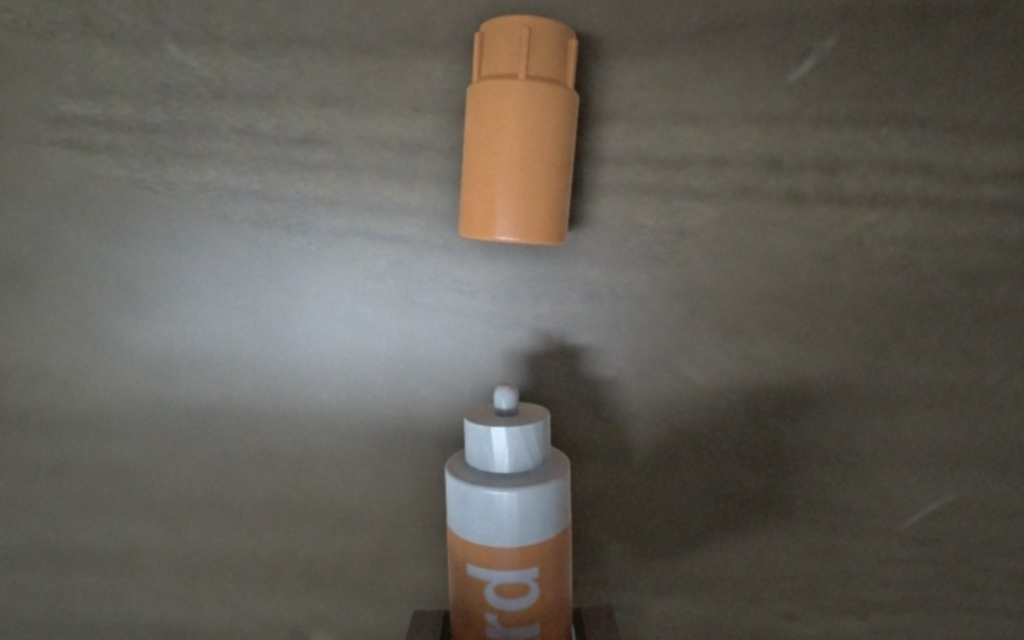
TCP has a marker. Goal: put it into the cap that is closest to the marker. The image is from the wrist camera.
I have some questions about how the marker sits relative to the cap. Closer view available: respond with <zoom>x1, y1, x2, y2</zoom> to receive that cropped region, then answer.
<zoom>330, 90, 880, 640</zoom>
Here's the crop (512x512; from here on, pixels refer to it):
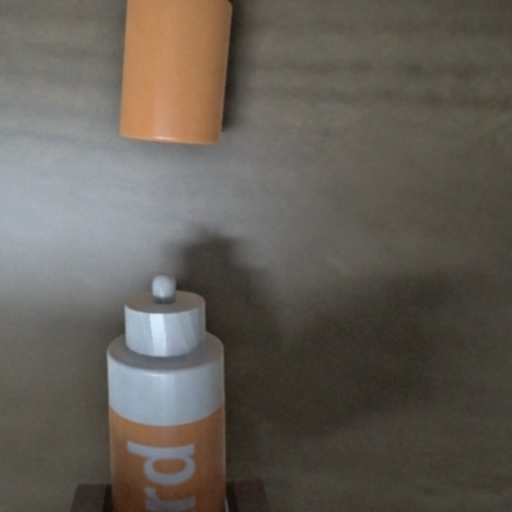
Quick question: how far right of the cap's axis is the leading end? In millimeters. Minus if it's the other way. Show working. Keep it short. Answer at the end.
Leading end at [163, 272], cap at [169, 138]
Gap along the axis ≈ 20.0 mm
Pushed straight in, it lands at [173, 142]
Its miss has a component of 4.2 px right
Scale that way ≈ 6.45 px/mm
Offset = 4.2 / 6.45 = 0.7 mm
Answer: 0.7
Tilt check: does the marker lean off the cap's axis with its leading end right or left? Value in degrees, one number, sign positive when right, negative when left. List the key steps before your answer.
Leading end at [163, 272]
30 mm back along its center line: [168, 453]
If it were straight, that would be at [151, 436]
The difference has a component of 17.7 px right
At about 5.99 px/mm, that's 17.7 / 5.99 = 3.0 mm
Its rear end leans asin(3.0 / 30) = 6° that way, so its leading end points left
Answer: -6
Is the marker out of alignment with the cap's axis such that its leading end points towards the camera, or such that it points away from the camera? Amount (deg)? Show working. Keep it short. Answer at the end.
Leading end at [163, 272]
30 mm back along its center line: [168, 453]
If it were straight, that would be at [151, 436]
The difference has a component of 17.3 px towards the camera
At about 4.37 px/mm, that's 17.3 / 4.37 = 4.0 mm
Its rear end leans asin(4.0 / 30) = 8° that way, so its leading end points away from the camera
Answer: away, 8 deg
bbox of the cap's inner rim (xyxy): [127, 134, 212, 143]
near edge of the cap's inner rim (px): [169, 141]
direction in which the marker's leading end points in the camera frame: [-0.02, -0.99, -0.10]
